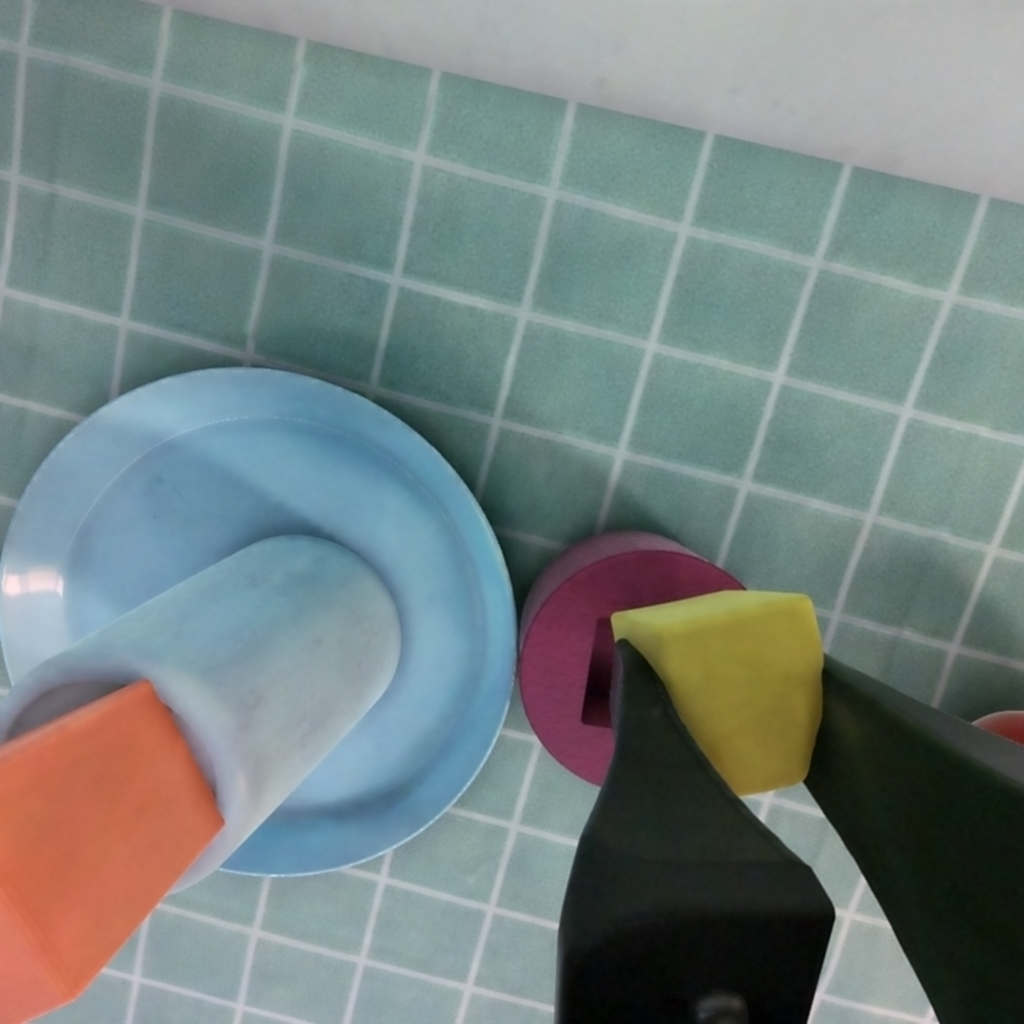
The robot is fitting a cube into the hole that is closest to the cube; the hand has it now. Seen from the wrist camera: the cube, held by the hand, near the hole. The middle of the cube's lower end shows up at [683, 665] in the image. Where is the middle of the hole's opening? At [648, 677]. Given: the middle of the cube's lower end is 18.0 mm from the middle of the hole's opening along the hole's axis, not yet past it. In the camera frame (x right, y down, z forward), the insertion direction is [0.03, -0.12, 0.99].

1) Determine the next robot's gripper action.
Swing the cube's tail end 6° to the left and 15° toward the bottom of the picture, pivoting on its leading end. Twist it 16° clockwise, as seen from its tail end. Shift the cube 4.2 mm to the left and 12.3 mm toward the bottom of the picture. Then guide it straight in.

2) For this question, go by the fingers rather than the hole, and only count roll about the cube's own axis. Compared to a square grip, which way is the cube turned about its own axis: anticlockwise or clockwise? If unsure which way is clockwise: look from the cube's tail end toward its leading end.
anticlockwise

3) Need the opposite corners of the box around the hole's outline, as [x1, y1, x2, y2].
[579, 612, 719, 741]

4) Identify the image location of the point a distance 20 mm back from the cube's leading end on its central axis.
[722, 681]

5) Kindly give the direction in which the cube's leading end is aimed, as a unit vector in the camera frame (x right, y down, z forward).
[-0.07, 0.15, 0.99]

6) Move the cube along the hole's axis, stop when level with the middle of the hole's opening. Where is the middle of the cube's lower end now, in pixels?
[664, 638]

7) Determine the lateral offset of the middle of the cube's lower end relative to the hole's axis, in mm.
13.0
